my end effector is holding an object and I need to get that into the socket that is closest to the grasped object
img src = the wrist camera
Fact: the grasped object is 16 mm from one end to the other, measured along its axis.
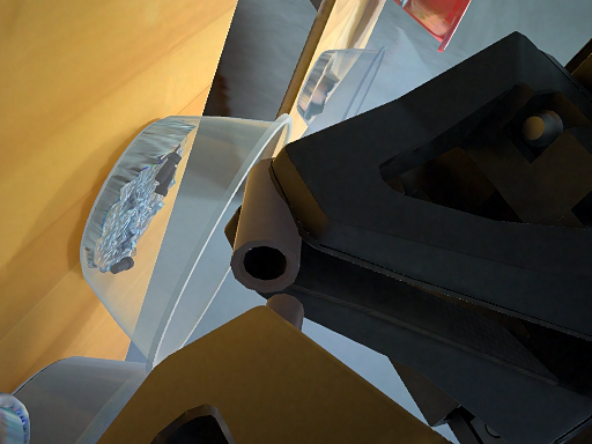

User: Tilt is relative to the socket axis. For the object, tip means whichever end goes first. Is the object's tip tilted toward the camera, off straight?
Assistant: No.
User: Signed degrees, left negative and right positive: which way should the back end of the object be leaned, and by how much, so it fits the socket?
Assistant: +7°
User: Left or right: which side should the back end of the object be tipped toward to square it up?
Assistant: Right
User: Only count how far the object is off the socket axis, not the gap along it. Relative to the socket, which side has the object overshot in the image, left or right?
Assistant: Right
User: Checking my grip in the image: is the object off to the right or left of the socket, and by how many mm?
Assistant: Right, 3.0 mm
